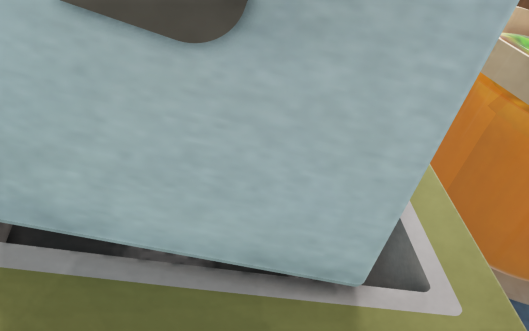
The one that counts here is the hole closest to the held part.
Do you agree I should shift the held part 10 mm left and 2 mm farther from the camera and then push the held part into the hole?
Not yet. That move goes the wrong way. Turn the held part 5° counterclockwise, as seen from its rear end. Move the held part 10 mm right and 2 mm farther from the camera. Then push it straight in.

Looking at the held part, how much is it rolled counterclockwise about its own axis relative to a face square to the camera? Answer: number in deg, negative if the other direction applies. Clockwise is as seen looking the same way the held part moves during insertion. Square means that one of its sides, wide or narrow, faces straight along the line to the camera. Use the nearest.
-4
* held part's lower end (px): (164, 120)
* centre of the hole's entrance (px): (213, 133)
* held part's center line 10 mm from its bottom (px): (172, 76)
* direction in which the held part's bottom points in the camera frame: [-0.26, 0.78, 0.57]
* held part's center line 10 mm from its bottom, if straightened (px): (173, 76)
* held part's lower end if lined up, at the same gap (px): (215, 127)
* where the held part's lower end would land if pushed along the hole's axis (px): (163, 127)
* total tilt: 1°
